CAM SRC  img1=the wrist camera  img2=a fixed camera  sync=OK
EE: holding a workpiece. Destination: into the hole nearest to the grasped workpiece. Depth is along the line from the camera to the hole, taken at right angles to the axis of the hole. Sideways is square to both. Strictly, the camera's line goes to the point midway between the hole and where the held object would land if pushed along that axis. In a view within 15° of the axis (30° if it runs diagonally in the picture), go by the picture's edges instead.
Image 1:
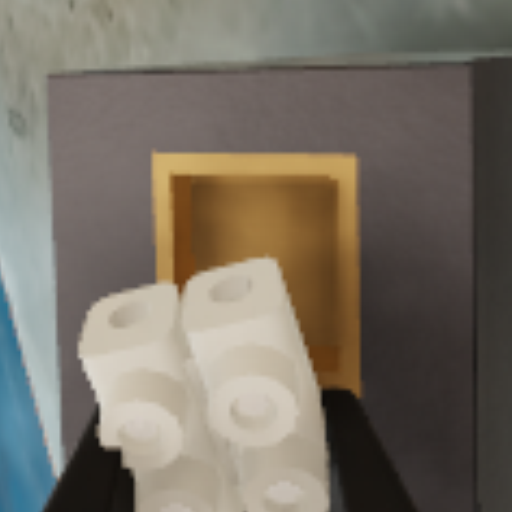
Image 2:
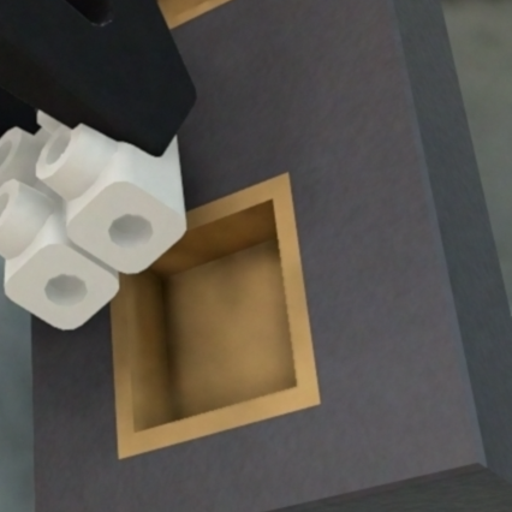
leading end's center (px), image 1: x=215, y=367
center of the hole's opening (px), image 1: x=252, y=270
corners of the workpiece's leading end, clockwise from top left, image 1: x=93, y=299, x=274, y=253, x=333, y=433, x=162, y=468
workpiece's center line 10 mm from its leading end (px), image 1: x=214, y=433
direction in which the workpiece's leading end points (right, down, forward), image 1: [0.09, -0.31, 0.94]
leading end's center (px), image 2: x=126, y=216
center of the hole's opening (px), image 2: x=203, y=315
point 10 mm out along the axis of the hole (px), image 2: x=156, y=285
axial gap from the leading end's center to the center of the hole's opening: 16.2 mm
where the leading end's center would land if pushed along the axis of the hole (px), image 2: x=202, y=267
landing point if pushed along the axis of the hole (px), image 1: x=250, y=318

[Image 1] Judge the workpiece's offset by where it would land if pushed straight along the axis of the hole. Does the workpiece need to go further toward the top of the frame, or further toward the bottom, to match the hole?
Further toward the top

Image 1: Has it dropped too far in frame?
Yes

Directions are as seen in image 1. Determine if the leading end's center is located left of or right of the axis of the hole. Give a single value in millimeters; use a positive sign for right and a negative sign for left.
-0.3

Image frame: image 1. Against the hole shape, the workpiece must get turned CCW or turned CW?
CW

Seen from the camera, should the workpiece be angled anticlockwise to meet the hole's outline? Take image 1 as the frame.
No

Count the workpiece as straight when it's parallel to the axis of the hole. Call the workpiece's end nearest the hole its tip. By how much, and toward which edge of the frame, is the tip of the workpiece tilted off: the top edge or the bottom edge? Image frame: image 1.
14° toward the top edge

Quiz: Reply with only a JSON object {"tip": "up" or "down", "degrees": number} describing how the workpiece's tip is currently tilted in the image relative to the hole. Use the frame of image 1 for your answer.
{"tip": "up", "degrees": 14}

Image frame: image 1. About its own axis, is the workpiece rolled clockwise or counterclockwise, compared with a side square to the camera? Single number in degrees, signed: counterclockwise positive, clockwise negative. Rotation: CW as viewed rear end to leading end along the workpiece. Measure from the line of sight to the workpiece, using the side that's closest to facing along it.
18

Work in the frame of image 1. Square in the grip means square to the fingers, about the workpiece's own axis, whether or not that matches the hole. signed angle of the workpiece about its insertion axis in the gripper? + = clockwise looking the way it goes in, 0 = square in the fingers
-15°

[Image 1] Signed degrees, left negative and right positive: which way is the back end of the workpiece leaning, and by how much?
+15°

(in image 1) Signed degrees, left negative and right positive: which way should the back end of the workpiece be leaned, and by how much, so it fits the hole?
-15°
